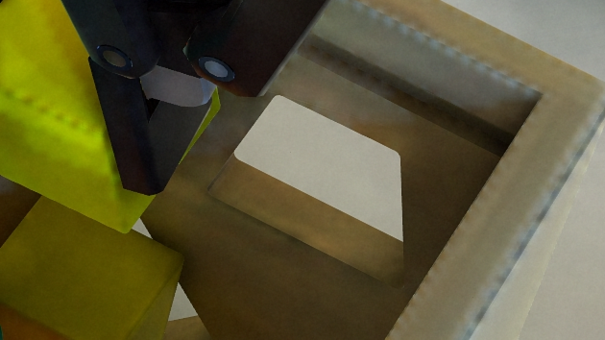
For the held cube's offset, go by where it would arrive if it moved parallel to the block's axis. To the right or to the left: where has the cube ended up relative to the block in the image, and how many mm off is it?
To the left, 1.6 mm
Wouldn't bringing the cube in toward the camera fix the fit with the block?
No
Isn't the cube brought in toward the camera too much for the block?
Yes
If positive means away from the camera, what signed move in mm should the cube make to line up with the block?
+5.0 mm
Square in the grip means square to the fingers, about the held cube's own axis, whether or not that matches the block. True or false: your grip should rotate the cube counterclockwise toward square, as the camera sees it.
True
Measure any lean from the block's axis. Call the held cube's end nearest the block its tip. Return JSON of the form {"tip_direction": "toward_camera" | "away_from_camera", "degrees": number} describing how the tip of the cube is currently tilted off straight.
{"tip_direction": "away_from_camera", "degrees": 10}
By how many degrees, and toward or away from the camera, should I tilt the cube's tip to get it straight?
10 degrees, toward the camera.
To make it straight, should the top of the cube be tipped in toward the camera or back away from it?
It should be tipped 10 degrees back away from the camera.
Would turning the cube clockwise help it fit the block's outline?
No.
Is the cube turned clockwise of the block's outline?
Yes.
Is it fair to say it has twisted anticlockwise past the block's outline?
No
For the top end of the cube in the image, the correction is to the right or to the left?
right
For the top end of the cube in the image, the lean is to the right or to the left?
left
